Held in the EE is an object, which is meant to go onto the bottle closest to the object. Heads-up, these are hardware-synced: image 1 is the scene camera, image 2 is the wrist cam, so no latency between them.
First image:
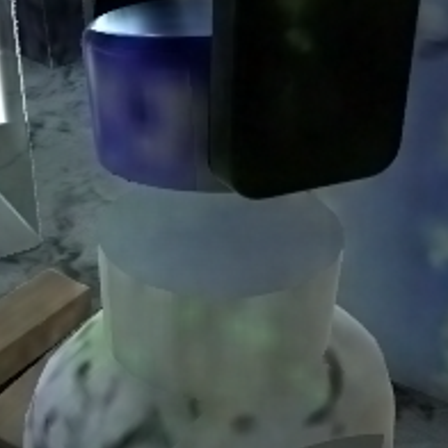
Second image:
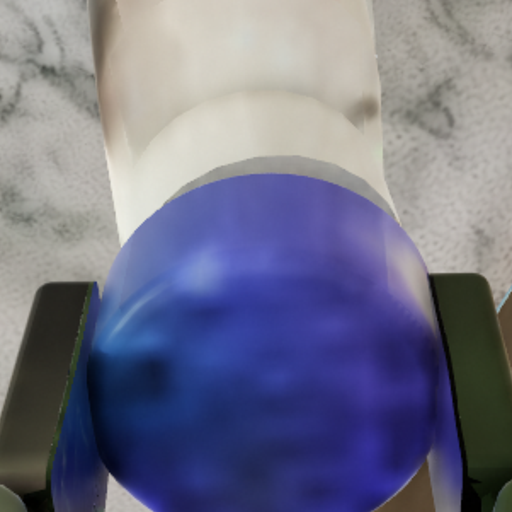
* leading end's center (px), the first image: [236, 140]
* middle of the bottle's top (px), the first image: [219, 225]
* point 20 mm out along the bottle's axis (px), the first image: [224, 95]
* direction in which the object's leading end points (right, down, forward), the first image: [0.08, 0.87, 0.49]
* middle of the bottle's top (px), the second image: [268, 284]
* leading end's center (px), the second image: [267, 321]
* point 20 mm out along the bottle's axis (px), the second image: [291, 381]
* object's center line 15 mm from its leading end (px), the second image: [267, 402]
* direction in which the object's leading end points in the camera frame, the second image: [-0.02, -0.59, 0.81]
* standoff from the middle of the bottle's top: 12.3 mm
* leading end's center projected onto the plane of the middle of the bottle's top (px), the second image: [254, 264]
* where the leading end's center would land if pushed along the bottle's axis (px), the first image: [233, 216]
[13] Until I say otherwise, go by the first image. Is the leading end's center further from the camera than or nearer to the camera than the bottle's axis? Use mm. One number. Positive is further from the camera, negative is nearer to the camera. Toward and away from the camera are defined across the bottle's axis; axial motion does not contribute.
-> 2.9
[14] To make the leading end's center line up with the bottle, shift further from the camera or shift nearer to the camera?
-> nearer
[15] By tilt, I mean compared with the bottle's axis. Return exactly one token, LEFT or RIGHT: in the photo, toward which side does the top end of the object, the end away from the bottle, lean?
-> LEFT
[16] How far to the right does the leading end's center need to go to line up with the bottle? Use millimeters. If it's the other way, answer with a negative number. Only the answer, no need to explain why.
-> -2.0
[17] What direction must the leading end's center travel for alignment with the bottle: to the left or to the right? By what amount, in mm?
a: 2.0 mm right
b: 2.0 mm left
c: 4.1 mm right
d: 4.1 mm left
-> b
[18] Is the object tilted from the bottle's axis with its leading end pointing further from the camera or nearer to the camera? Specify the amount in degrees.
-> nearer, 6 degrees
